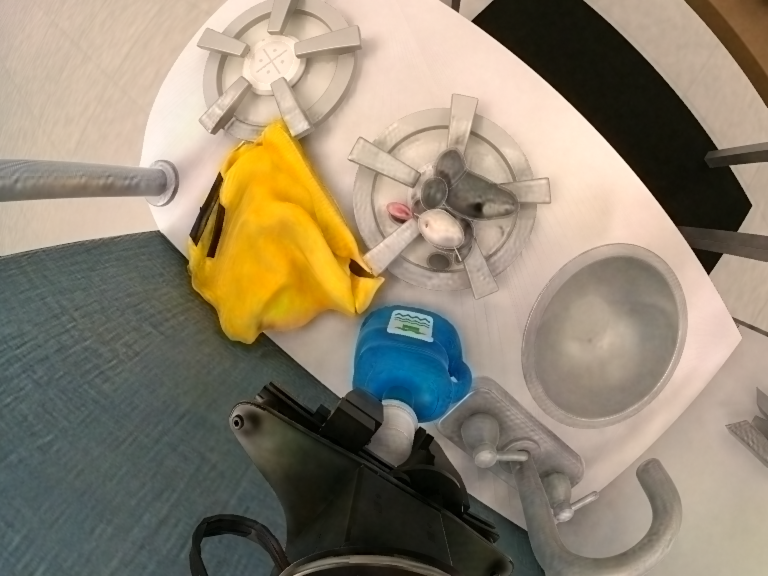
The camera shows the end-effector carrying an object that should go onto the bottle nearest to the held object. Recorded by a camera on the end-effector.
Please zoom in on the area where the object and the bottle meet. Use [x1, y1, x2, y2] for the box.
[360, 380, 470, 490]
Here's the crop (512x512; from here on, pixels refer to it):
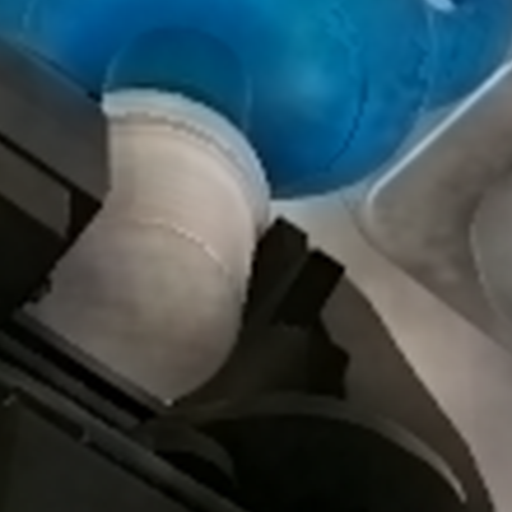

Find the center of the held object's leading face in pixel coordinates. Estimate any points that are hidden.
(141, 204)

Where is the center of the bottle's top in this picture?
(168, 147)

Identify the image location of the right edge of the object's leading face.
(267, 224)

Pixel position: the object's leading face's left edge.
(14, 183)

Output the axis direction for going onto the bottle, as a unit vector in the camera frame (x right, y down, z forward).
[0.12, -0.19, 0.97]

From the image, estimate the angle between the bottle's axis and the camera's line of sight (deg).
31

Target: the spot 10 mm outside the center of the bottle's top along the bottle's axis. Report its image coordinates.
(159, 198)

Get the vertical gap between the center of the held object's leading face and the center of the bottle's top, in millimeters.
6.9

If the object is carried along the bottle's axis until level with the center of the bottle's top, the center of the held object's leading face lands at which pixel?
(148, 169)

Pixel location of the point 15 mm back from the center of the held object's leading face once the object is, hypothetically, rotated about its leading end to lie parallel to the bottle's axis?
(123, 291)

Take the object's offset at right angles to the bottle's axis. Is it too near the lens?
No

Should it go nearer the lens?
Yes

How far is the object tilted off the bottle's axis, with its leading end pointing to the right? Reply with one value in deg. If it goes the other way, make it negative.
-2

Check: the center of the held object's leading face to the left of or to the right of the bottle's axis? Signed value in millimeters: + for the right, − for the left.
-1.6

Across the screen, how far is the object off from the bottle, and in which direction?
1.6 mm to the left

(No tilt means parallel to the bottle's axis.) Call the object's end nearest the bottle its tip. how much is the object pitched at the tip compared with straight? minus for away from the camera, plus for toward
-9°

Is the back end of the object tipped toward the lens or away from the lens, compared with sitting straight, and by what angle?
Toward the lens, 9°
